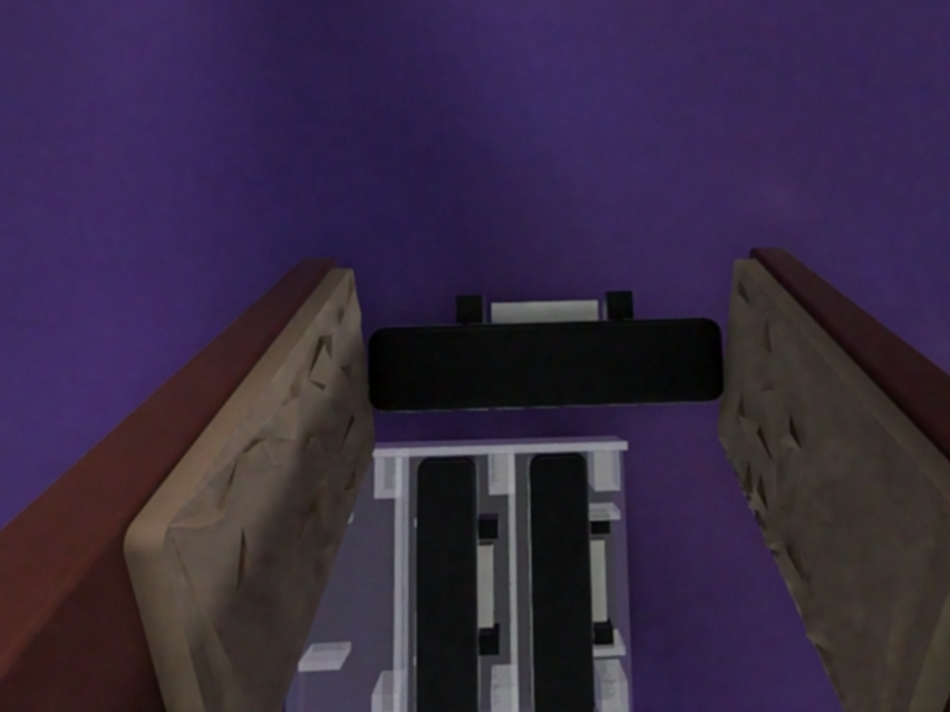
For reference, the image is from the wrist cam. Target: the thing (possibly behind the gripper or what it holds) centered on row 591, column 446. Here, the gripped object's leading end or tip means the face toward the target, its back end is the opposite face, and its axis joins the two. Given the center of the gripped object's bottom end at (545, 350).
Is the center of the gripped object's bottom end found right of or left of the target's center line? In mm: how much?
Right, 13.6 mm
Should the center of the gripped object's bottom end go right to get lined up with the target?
No
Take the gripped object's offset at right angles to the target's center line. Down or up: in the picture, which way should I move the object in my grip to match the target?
down
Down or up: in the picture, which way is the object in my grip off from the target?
up
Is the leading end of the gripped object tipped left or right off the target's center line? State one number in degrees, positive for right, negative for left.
3
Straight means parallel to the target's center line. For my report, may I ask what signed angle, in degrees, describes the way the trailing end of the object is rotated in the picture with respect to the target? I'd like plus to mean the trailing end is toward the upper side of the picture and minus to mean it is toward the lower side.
-2°
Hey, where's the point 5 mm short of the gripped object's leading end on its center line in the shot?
(545, 350)
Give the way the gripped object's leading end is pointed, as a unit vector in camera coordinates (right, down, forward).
[-0.01, 0.11, 0.99]
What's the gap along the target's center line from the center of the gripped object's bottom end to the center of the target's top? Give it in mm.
26.1 mm
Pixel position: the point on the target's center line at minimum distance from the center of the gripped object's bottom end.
(424, 667)
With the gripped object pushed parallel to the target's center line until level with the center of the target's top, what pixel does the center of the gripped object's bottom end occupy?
(536, 356)
